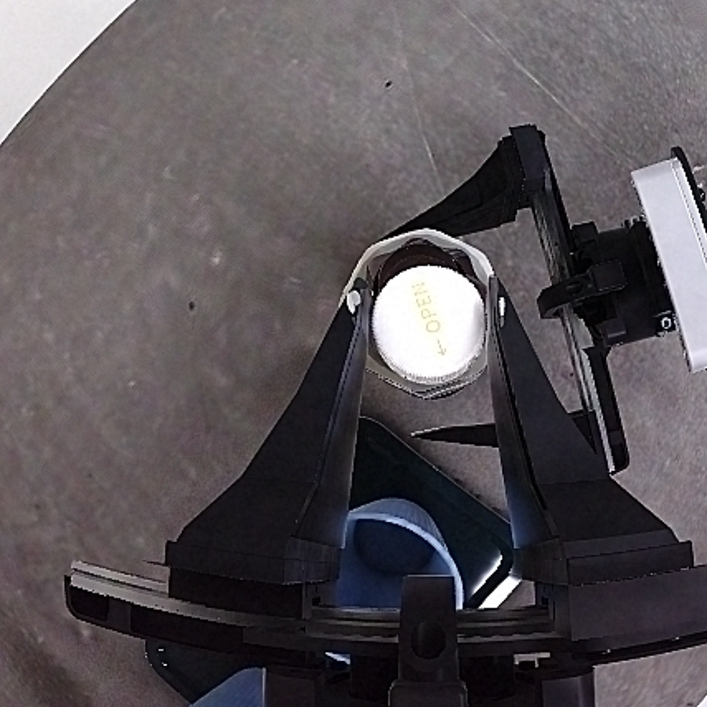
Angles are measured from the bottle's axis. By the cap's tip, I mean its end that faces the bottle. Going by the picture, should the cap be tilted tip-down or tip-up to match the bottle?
tip-up
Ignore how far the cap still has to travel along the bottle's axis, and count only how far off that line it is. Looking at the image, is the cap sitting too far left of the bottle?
No
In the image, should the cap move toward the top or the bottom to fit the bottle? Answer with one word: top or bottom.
top
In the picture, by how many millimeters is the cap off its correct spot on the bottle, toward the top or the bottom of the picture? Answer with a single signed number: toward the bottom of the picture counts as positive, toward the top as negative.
+14.7 mm
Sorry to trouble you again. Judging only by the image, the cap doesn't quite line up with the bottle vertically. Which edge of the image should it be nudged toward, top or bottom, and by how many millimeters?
Top, 14.7 mm
